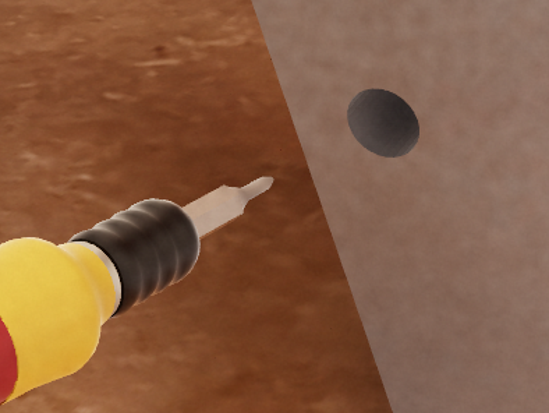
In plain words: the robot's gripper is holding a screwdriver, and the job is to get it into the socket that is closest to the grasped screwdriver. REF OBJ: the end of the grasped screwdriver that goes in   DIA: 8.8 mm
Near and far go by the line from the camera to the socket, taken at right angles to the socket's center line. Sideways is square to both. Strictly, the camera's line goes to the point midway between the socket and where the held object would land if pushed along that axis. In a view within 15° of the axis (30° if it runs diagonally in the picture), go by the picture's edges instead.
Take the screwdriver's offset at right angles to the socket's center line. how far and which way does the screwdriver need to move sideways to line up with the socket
6 mm right
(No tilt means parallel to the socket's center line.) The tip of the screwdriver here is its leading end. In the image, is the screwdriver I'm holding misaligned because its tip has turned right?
Yes
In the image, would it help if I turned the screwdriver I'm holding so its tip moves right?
No
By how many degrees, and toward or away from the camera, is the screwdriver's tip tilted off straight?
3 degrees, away from the camera.
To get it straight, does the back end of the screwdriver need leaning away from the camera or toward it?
Away from the camera
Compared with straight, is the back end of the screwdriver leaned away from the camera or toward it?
Toward the camera
